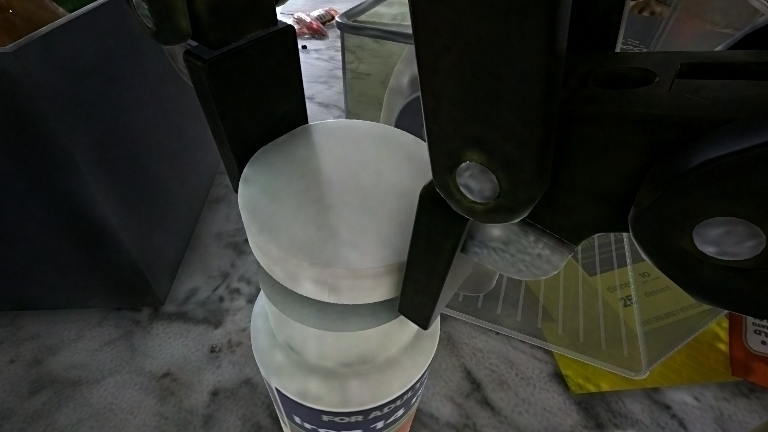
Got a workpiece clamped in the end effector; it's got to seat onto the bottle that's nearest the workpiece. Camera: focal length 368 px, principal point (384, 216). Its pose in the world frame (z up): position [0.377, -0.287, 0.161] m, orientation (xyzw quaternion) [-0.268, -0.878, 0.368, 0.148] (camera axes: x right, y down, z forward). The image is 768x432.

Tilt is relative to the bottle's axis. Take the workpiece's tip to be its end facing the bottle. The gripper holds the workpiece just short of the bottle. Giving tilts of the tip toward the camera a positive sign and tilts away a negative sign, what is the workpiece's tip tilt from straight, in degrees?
-4.4°
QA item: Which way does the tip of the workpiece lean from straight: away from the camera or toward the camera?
The tip leans 4.4° away from the camera.
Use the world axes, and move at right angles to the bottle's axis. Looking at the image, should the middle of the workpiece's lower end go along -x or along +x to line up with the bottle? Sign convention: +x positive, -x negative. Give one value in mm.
3.9
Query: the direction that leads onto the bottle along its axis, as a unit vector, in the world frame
[0.00, 0.00, -1.00]
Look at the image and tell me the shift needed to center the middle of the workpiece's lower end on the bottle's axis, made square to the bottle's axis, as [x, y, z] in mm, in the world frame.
[3.9, 4.1, 0.0]
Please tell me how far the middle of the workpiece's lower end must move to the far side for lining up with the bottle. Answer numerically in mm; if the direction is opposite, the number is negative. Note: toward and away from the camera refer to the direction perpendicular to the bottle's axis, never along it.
-5.5
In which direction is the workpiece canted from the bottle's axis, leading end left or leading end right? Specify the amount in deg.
Left, 1.9°
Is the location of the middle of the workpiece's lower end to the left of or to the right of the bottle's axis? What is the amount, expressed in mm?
Right, 1.2 mm
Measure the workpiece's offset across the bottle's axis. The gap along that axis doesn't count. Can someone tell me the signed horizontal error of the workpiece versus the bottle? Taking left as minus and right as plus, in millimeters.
+1.2 mm
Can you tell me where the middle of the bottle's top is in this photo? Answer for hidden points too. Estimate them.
(346, 252)
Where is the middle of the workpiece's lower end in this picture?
(352, 214)
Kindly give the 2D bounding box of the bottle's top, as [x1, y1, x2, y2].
[256, 196, 431, 332]
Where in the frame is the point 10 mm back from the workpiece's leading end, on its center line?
(353, 183)
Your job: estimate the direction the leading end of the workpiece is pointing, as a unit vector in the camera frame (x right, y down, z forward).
[-0.10, 0.67, 0.74]
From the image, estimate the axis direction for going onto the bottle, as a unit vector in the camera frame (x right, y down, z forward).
[-0.06, 0.73, 0.69]
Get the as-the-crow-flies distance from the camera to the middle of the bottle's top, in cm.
8.7 cm
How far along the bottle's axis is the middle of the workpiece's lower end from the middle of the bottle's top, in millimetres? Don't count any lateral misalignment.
7.1 mm
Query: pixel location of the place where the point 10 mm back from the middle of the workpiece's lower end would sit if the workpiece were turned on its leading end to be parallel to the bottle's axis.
(352, 180)
